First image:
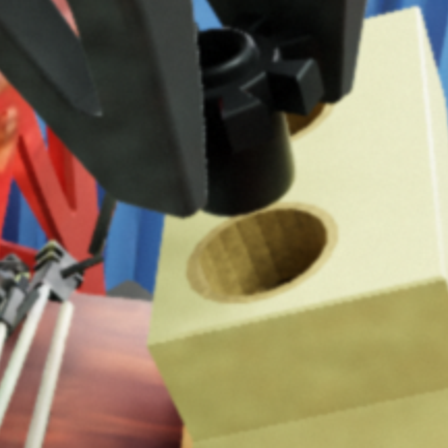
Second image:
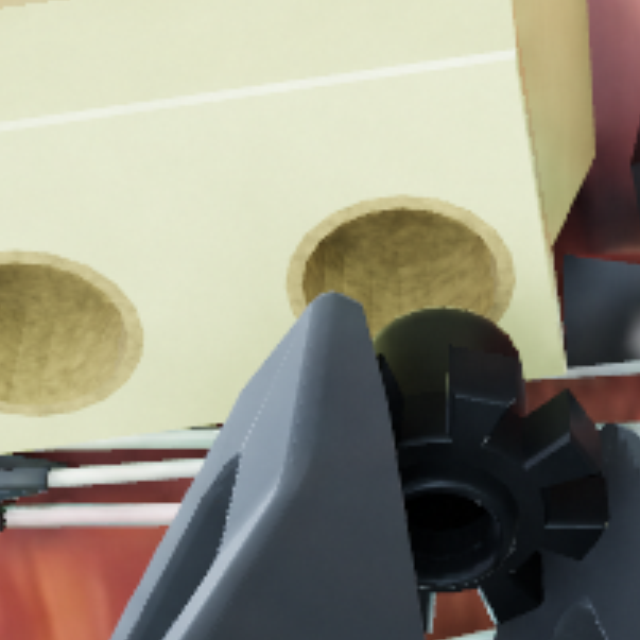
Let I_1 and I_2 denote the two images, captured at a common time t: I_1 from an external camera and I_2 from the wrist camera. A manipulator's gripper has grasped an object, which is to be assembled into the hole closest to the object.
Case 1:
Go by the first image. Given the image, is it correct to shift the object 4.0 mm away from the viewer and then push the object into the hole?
Not yet. Tilt the object's back end 5 degrees to the left, pivoting on its leading end. Then make that move, and guide it straight in.
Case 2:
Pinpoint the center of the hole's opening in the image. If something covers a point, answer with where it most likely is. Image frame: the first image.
(261, 251)
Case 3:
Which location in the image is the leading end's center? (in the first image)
(244, 188)
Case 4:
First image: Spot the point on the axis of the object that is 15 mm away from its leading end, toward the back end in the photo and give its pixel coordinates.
(214, 86)
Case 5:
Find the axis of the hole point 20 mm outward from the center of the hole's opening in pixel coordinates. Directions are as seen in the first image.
(213, 128)
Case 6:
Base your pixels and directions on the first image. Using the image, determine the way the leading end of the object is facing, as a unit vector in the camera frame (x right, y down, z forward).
[0.18, 0.78, 0.60]
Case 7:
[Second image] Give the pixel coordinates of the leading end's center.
(441, 362)
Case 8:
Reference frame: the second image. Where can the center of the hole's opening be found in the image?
(401, 283)
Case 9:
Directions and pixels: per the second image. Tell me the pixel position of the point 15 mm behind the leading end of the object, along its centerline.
(440, 491)
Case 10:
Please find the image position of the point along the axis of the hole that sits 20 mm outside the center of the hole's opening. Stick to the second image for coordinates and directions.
(404, 449)
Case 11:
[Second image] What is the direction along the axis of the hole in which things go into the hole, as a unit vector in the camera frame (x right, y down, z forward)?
[-0.07, -0.55, 0.83]
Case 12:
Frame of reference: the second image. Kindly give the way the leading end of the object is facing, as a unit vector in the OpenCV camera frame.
[-0.04, -0.49, 0.87]
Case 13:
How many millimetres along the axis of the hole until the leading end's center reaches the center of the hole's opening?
12.5 mm
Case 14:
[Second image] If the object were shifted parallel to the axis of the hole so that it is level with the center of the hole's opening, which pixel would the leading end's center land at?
(437, 263)
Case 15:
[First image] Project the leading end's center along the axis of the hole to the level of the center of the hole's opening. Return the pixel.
(274, 264)
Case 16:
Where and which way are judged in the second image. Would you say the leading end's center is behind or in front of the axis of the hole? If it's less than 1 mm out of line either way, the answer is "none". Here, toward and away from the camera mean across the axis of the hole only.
in front
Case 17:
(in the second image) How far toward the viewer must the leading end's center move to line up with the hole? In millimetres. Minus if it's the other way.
-2.3
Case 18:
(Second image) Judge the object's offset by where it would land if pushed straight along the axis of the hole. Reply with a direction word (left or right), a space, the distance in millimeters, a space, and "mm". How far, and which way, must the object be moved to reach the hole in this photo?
left 3.3 mm
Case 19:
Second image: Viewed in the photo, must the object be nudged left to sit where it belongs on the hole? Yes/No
Yes
